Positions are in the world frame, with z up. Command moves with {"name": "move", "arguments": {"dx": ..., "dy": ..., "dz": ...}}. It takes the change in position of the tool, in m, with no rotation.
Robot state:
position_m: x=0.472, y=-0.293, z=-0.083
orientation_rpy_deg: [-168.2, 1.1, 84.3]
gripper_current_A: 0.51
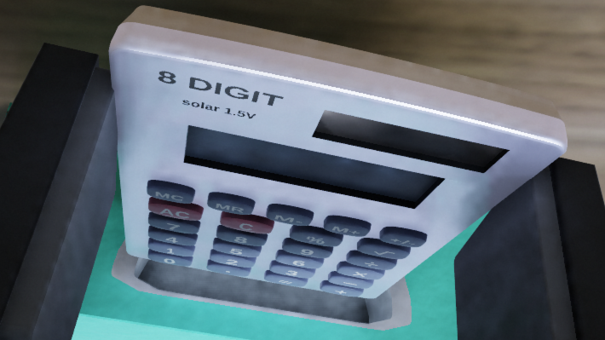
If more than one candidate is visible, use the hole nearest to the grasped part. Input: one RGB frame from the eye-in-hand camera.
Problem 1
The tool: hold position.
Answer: {"name": "move", "arguments": {"dx": 0.000, "dy": 0.000, "dz": 0.000}}

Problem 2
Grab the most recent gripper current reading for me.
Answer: 0.51 A
